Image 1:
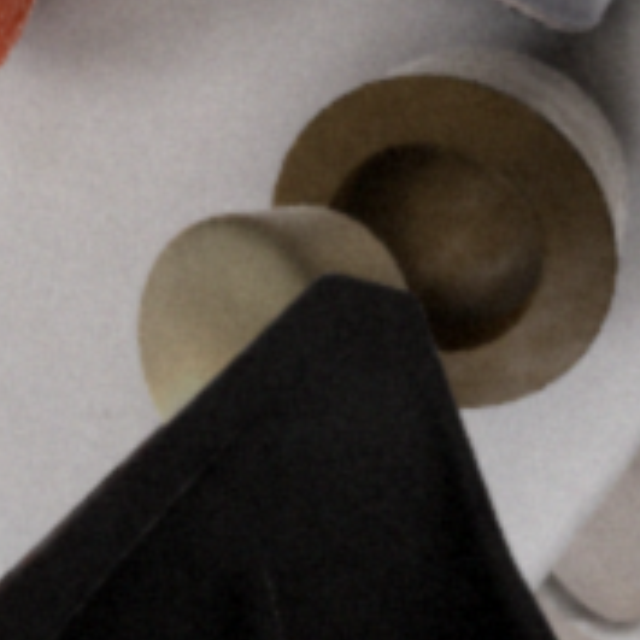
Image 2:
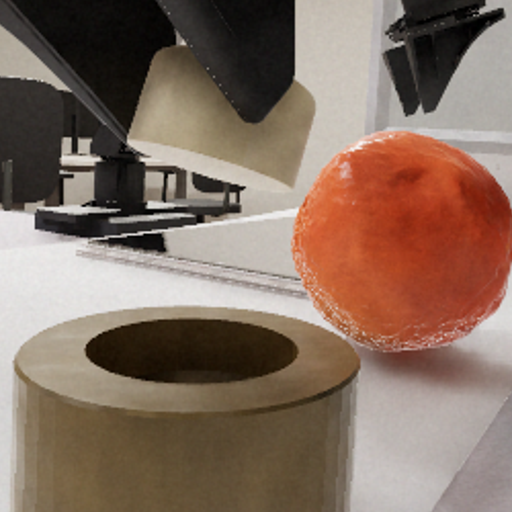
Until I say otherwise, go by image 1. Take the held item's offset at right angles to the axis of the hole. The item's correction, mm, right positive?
7.1 mm
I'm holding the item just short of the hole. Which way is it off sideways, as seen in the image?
Left.
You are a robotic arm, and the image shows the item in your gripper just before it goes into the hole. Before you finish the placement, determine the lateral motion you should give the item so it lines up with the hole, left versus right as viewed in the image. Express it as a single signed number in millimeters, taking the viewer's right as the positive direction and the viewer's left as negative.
+7.1 mm
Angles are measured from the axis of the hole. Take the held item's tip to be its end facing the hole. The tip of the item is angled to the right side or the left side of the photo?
It is angled to the right side.
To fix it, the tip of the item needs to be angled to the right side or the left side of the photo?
It needs to be angled to the left side.
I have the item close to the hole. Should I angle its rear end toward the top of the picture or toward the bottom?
Bottom
